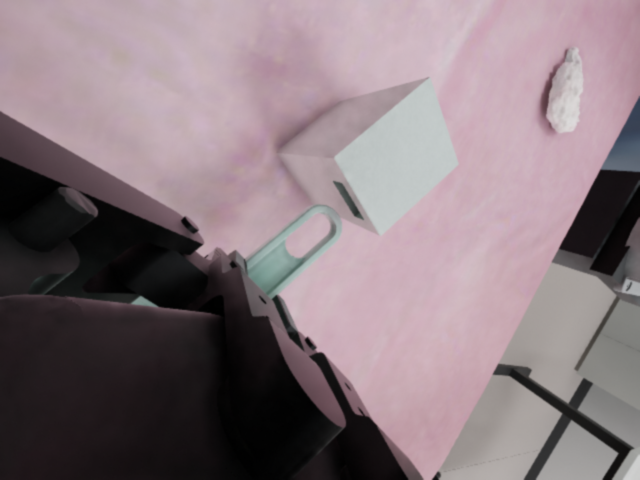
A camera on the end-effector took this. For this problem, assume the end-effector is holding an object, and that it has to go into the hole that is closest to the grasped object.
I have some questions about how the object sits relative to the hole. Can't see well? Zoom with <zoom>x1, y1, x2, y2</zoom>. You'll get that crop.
<zoom>220, 140, 420, 340</zoom>
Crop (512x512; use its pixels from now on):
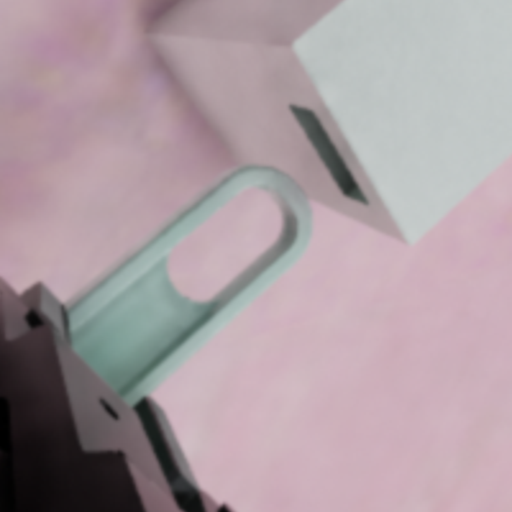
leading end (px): (294, 186)
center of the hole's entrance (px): (329, 155)
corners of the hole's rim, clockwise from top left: (286, 103), (312, 110), (371, 206), (343, 195)
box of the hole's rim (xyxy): [286, 103, 371, 206]
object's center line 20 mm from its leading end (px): (214, 256)
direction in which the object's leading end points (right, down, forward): [0.75, -0.65, 0.12]
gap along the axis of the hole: 6.8 mm
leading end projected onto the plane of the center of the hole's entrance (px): (321, 163)

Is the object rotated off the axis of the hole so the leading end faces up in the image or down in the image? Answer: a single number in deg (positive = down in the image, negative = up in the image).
0

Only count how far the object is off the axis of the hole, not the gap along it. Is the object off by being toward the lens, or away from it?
Away from the lens, 6.9 mm.

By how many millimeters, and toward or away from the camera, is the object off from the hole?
6.9 mm away from the camera.

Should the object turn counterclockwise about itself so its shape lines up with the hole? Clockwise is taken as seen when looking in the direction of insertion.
no

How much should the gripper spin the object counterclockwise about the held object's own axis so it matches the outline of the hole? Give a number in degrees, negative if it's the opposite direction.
-12
